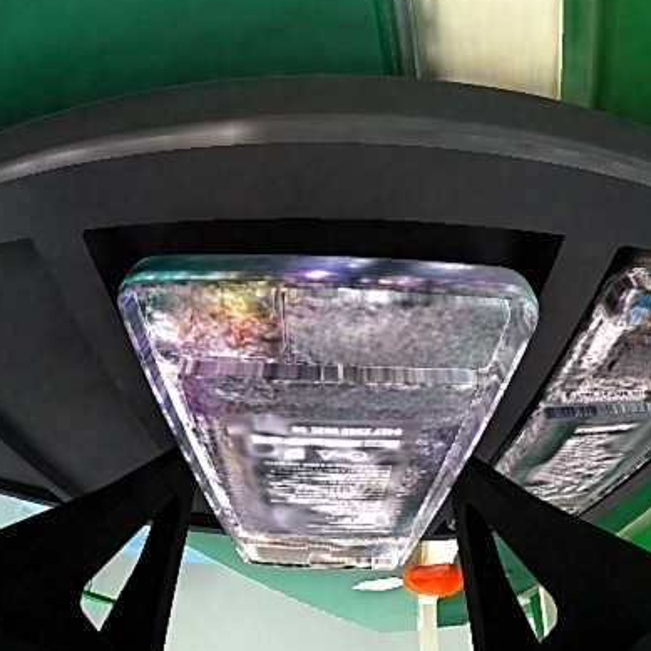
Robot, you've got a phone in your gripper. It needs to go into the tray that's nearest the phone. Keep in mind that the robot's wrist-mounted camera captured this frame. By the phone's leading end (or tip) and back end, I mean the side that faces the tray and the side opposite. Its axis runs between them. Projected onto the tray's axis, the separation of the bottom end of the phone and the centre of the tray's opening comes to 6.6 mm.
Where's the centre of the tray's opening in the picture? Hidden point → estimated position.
[323, 463]
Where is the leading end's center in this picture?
[324, 482]
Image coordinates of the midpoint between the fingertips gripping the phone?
[323, 468]
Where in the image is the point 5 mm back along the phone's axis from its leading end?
[323, 496]
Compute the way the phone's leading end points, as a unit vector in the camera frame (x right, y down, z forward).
[0.01, -0.72, 0.69]
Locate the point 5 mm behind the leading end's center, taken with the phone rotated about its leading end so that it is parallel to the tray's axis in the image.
[323, 497]
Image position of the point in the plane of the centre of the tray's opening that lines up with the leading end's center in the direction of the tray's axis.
[324, 463]
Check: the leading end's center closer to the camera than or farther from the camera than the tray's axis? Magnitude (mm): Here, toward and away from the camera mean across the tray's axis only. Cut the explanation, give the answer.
0 mm
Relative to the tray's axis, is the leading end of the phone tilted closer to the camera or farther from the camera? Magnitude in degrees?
Farther, 4°
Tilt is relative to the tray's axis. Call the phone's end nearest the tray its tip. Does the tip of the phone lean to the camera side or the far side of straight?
It leans to the far side, by 4°.
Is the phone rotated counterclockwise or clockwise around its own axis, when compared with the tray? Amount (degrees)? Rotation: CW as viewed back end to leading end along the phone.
Clockwise, 1°
